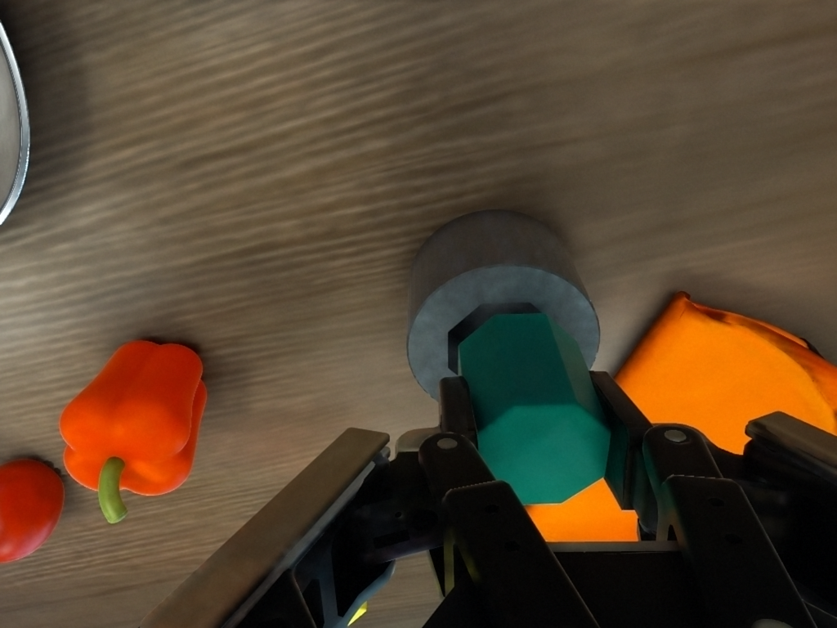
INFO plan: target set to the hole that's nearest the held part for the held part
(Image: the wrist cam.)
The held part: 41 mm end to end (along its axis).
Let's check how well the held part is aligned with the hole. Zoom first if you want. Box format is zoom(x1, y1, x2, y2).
zoom(360, 140, 690, 470)
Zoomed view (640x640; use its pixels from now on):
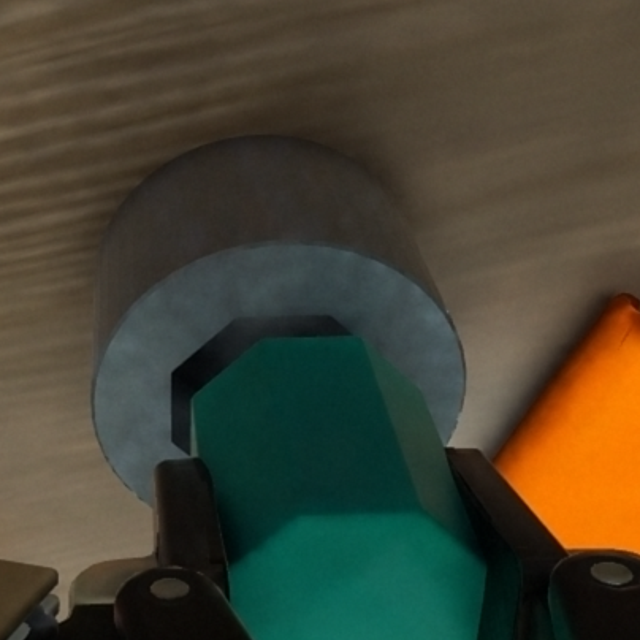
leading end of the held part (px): [303, 429]
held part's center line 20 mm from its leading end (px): [323, 512]
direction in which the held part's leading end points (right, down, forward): [-0.01, -0.54, 0.84]
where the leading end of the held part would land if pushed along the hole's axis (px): [292, 380]
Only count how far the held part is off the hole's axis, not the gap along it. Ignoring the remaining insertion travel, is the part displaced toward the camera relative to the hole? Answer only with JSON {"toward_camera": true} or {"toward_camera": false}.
{"toward_camera": true}
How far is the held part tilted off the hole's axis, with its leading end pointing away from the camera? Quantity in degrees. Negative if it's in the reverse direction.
1
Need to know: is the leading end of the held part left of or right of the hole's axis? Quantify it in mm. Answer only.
3.3 mm right
